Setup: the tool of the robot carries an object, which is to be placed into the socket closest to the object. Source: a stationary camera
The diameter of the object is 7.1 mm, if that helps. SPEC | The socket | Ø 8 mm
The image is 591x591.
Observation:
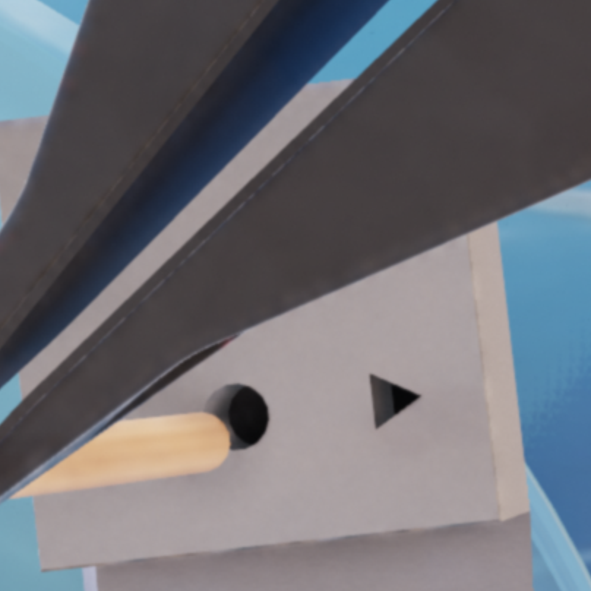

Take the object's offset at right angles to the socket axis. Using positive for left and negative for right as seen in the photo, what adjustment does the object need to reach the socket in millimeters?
-2.2 mm
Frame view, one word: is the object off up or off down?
down
